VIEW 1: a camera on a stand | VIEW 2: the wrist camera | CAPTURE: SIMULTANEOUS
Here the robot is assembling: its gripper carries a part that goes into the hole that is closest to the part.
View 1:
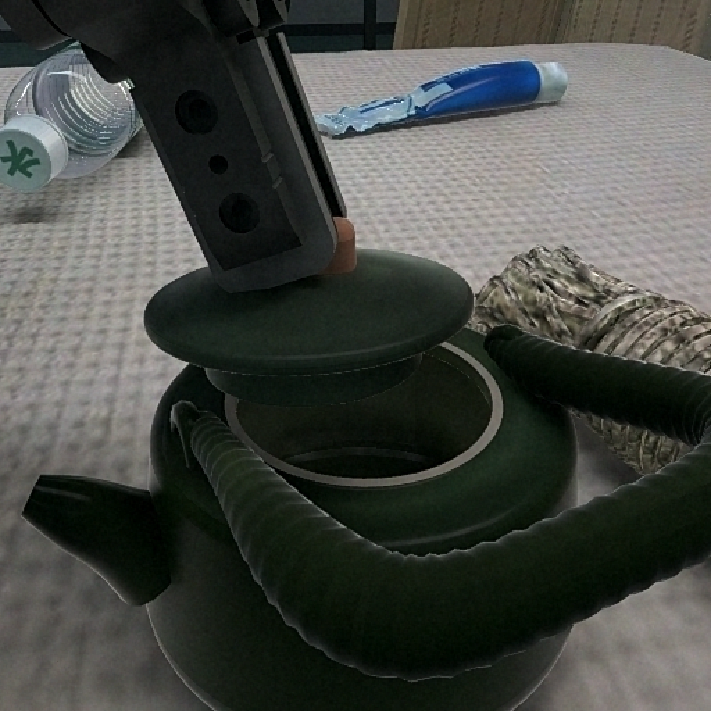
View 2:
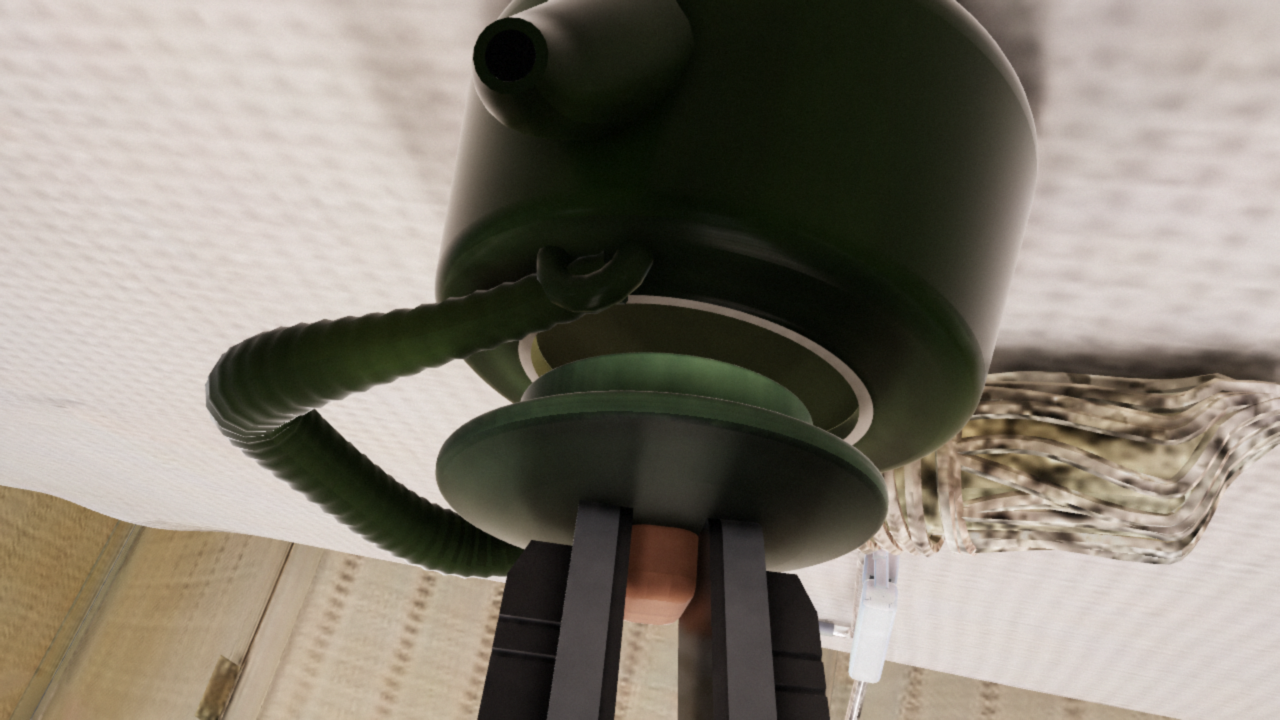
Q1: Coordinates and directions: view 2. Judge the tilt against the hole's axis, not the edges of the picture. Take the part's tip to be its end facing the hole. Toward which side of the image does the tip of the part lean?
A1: Left
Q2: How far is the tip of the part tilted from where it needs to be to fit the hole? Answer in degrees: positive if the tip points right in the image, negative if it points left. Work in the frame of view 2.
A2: -8°
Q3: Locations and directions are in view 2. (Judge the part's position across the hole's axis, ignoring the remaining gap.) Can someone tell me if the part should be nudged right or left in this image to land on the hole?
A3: It should be nudged right.
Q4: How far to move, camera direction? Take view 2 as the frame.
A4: 10 mm away from the camera.
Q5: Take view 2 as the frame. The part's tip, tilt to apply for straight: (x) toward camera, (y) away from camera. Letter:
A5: x
